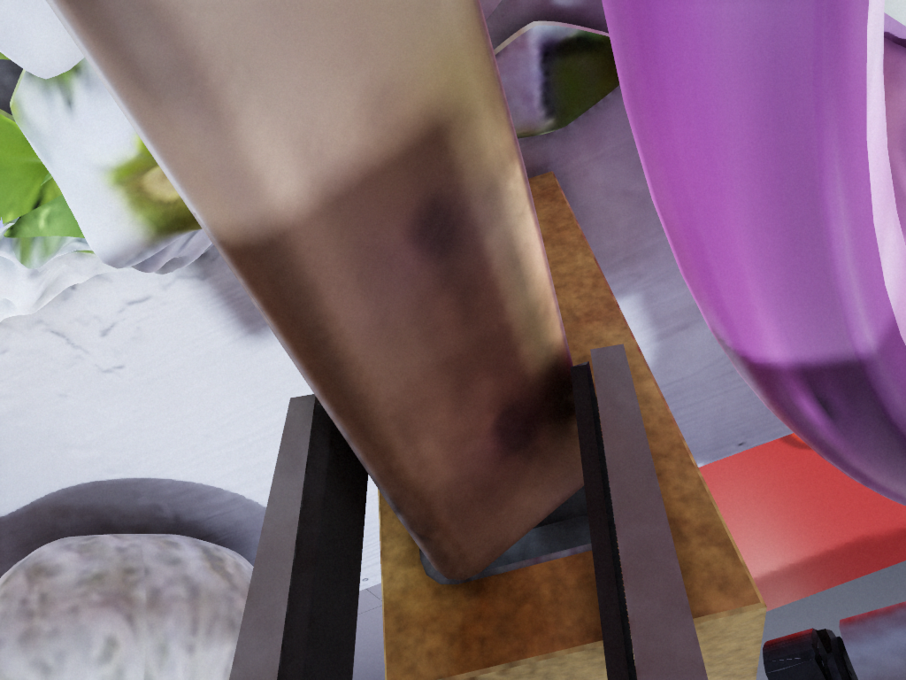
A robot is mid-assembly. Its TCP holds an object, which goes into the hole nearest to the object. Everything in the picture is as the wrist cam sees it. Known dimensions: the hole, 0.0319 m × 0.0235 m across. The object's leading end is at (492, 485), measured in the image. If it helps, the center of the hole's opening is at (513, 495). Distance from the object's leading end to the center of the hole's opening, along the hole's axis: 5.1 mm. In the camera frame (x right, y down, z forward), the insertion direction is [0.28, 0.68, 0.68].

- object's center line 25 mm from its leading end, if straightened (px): (450, 391)
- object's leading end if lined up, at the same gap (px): (507, 479)
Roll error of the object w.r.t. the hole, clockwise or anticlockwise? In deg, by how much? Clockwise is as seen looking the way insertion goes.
27° anticlockwise
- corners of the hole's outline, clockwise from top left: (419, 464), (585, 417), (627, 533), (431, 584)
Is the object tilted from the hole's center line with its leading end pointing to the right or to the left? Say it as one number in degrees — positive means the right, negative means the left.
0
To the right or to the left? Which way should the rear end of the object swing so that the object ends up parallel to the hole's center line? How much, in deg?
0°
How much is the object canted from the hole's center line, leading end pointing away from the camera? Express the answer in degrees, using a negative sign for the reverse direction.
-1
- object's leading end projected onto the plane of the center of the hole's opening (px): (499, 501)
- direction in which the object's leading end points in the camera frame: [0.29, 0.69, 0.67]
